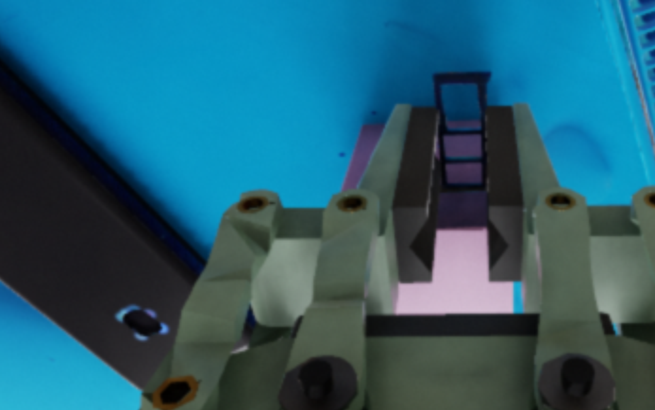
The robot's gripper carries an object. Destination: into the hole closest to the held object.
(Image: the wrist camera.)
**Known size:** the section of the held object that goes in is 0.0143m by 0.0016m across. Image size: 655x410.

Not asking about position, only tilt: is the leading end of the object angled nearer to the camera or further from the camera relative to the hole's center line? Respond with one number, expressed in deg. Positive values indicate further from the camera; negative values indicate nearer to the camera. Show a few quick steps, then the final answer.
If it were straight, the object would be seen about 58° from end-on
It's seen about 54° from end-on
Its back end leans 58 - 54 = 4° nearer to the camera, so its leading end points further from the camera
So: 4
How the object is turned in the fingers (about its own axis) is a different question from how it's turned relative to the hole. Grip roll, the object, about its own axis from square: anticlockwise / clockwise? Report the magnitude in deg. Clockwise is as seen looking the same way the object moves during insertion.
Clockwise, 1 degree
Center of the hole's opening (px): (465, 187)
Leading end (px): (465, 187)
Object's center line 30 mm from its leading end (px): (459, 98)
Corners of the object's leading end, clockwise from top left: (442, 186), (487, 184), (487, 188), (442, 189)
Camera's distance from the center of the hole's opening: 18.9 cm
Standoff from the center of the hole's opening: 1.8 mm
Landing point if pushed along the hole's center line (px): (465, 192)
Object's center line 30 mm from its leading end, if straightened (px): (459, 95)
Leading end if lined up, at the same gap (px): (465, 182)
